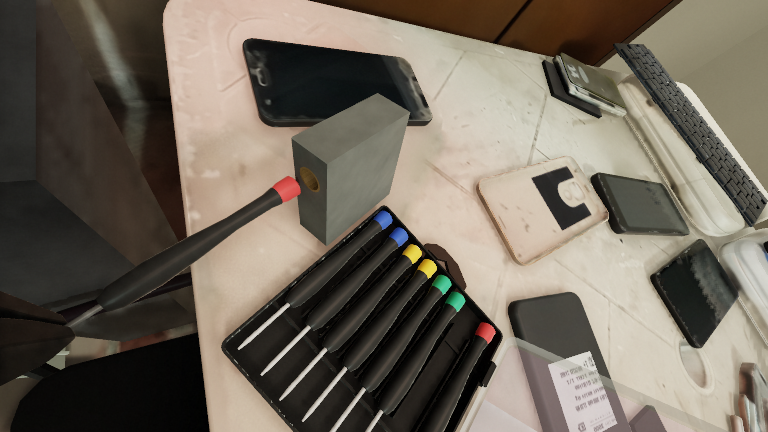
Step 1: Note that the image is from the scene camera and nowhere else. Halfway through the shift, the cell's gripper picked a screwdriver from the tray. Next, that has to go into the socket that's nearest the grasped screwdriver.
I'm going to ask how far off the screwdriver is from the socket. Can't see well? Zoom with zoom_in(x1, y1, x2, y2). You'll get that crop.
zoom_in(230, 120, 340, 230)
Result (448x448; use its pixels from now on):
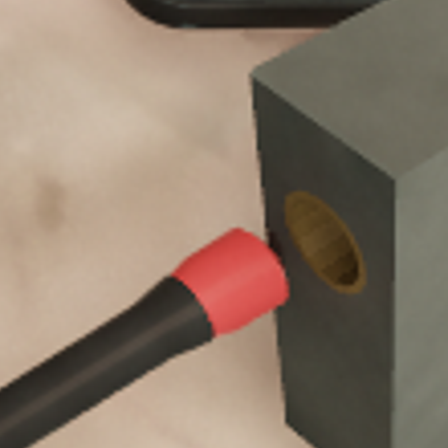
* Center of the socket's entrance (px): (324, 243)
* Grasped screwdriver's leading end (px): (263, 261)
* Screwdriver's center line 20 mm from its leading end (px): (121, 351)
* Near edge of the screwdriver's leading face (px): (279, 251)
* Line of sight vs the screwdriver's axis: 66°
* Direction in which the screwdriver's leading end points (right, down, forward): [0.62, -0.55, 0.56]
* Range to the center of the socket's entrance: 14.6 cm
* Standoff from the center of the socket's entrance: 3.5 mm
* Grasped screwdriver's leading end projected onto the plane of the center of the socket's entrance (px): (285, 247)
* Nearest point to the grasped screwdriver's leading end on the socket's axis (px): (301, 258)
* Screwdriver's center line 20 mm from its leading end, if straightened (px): (121, 350)
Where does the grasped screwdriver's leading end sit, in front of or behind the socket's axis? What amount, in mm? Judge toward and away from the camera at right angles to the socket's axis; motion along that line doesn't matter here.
Behind, 9.1 mm
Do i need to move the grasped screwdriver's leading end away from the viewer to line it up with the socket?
No
